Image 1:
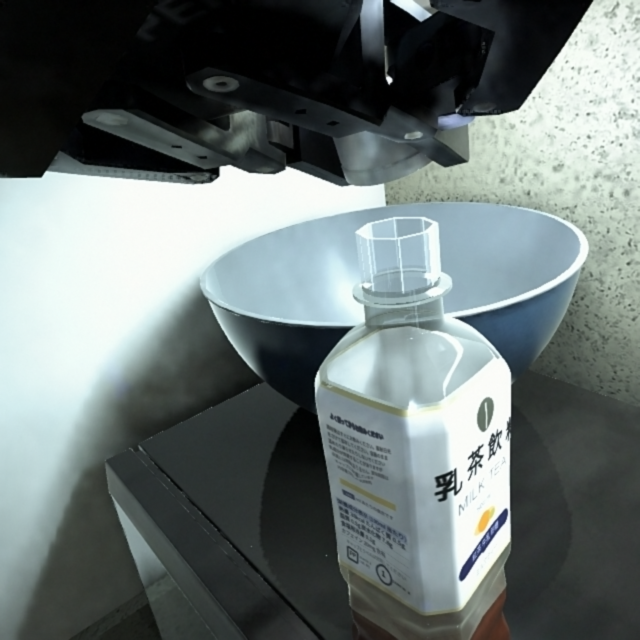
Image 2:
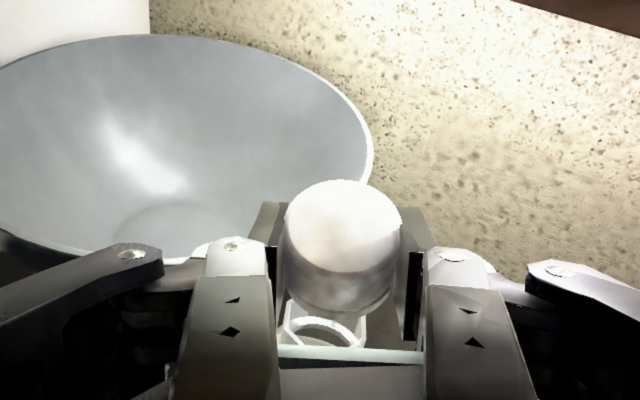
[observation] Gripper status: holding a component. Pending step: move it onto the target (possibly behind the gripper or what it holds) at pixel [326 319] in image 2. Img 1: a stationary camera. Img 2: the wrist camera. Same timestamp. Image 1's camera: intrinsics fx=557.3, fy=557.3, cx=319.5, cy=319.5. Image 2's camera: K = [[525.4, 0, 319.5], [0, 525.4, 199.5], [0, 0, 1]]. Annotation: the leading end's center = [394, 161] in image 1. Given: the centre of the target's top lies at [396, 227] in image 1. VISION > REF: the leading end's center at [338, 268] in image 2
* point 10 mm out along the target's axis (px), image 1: [394, 196]
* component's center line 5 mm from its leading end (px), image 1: [389, 146]
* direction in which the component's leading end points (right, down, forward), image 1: [0.36, 0.77, 0.53]
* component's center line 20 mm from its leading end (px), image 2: [342, 229]
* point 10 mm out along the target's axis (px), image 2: [331, 298]
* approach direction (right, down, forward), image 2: [-0.16, 0.77, 0.62]
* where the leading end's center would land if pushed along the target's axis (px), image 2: [326, 314]
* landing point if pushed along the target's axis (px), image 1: [399, 225]
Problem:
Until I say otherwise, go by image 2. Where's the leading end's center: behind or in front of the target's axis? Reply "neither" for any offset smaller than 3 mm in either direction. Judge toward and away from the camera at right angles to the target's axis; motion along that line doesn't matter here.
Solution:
neither
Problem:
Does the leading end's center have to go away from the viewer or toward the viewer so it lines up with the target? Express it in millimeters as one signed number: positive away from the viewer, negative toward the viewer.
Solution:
-2
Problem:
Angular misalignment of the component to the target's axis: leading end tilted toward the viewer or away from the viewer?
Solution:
away
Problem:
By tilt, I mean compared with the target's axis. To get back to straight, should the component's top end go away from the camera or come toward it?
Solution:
Away
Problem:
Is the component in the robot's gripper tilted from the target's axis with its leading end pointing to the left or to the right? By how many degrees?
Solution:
right, 5 degrees
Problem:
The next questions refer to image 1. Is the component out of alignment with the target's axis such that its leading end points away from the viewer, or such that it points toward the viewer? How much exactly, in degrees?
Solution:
away, 12 degrees
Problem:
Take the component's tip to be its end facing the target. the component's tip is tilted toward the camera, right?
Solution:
no
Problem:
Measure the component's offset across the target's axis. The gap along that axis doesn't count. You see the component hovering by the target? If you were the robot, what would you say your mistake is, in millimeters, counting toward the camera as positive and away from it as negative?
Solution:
-2 mm
